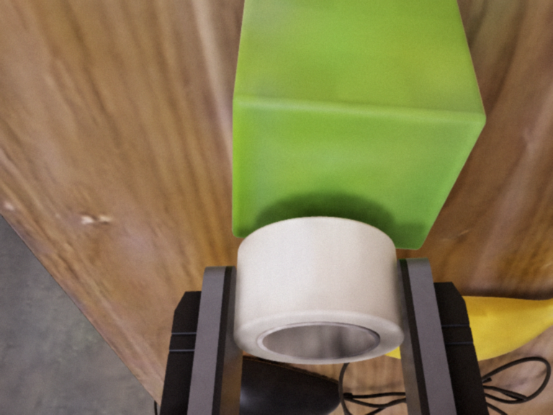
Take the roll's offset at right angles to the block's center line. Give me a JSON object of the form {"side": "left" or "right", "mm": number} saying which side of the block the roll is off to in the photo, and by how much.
{"side": "left", "mm": 7}
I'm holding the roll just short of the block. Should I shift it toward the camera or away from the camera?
I should shift it toward the camera.
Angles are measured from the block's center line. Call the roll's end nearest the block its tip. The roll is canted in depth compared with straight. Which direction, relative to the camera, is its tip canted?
Toward the camera
